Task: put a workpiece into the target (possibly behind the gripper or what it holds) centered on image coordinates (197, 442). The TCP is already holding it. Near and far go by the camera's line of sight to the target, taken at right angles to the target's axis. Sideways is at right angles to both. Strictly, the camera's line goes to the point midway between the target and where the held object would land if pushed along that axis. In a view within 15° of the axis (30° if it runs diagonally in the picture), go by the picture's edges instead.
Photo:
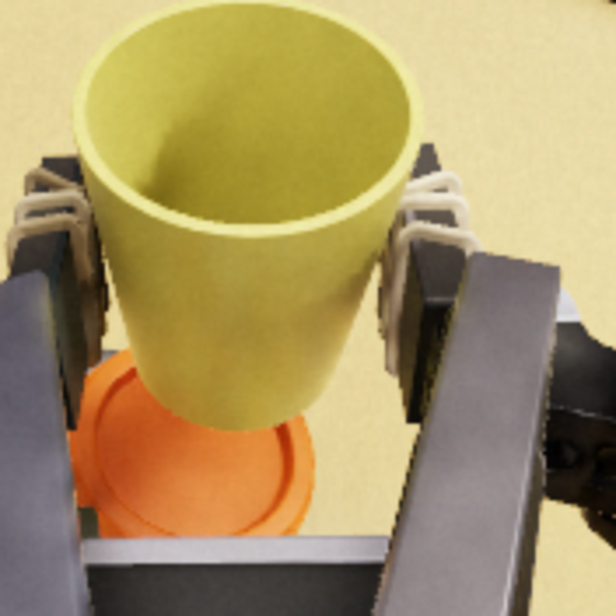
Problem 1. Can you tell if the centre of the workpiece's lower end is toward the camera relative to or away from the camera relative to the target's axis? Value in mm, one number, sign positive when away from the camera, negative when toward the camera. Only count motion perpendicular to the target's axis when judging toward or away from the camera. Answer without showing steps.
6
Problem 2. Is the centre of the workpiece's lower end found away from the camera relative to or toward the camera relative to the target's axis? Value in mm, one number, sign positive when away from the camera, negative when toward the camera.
6
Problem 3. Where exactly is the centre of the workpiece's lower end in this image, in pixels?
(235, 343)
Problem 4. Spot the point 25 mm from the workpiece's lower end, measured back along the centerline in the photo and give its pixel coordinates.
(240, 250)
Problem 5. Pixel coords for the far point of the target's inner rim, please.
(234, 369)
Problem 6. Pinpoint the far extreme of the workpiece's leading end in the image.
(272, 269)
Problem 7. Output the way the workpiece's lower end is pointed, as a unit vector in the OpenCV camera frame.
[-0.01, 0.55, 0.84]
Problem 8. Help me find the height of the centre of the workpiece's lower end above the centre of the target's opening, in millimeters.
26 mm
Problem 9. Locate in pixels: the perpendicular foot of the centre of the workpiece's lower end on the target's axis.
(234, 372)
